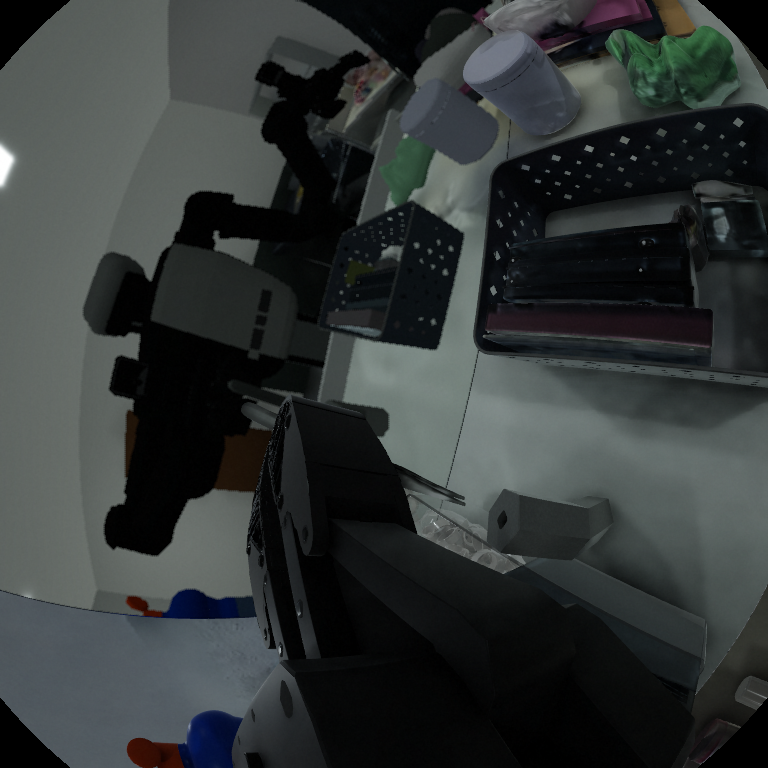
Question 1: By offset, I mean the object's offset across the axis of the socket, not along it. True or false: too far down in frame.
False
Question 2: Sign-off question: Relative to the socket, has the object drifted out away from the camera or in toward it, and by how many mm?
Out away from the camera, 8.6 mm
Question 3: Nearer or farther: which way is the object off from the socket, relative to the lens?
Farther
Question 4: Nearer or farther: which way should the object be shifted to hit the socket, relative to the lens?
Nearer
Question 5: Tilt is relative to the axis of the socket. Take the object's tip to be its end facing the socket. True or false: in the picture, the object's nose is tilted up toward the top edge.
False
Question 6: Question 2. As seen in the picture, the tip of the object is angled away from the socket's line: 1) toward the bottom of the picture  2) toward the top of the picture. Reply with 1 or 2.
1
